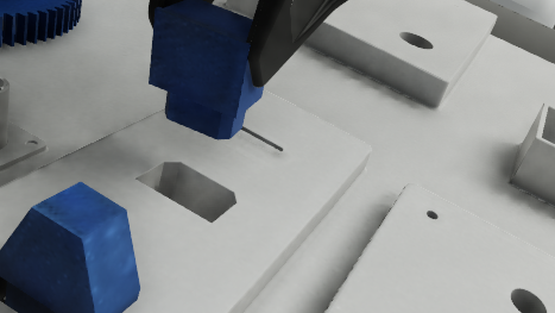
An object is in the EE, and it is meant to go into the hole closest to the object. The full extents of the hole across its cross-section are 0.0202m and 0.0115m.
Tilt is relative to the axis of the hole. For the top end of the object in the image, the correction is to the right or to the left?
right
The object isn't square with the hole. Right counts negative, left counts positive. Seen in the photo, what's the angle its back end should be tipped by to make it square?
-4°
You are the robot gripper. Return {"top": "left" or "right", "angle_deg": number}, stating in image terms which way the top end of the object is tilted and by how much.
{"top": "left", "angle_deg": 4}
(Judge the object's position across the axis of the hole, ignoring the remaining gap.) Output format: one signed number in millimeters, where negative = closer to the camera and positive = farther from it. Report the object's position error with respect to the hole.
9
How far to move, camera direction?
9 mm toward the camera.
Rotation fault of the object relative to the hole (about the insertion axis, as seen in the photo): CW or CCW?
CCW
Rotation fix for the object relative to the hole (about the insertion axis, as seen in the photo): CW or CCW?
CW
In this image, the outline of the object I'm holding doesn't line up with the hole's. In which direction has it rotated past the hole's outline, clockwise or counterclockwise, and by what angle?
Counterclockwise, 5°.
